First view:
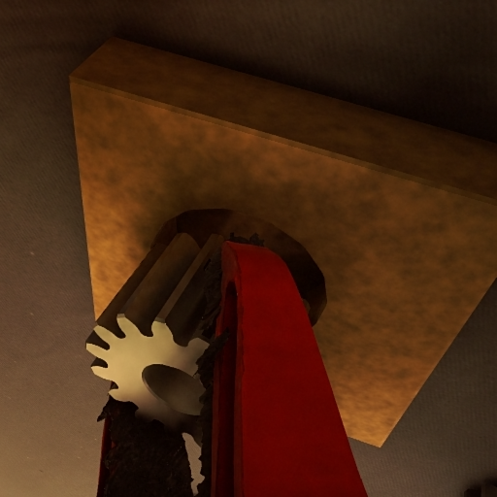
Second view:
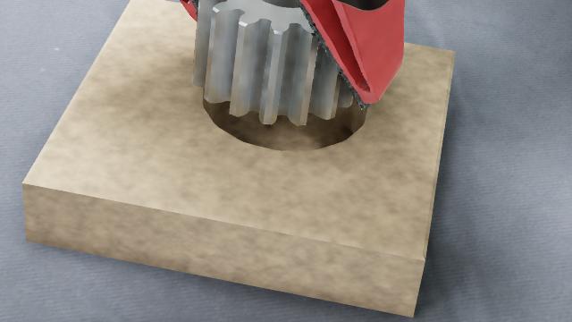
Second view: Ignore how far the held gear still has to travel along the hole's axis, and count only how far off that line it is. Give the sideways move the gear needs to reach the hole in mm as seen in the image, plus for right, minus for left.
+3.3 mm
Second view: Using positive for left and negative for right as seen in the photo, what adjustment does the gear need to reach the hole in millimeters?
-3.3 mm
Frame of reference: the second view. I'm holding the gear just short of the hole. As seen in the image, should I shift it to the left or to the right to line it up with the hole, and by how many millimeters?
To the right, 3.3 mm
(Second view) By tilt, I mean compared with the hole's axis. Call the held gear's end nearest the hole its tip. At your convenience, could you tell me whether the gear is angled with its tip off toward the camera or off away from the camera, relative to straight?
Toward
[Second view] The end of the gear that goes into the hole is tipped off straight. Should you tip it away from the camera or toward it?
away
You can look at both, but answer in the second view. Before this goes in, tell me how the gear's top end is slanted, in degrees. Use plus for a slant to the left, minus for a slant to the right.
-2°
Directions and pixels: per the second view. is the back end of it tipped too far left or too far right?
right
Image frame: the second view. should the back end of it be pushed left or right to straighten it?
left
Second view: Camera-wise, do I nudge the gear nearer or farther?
nearer
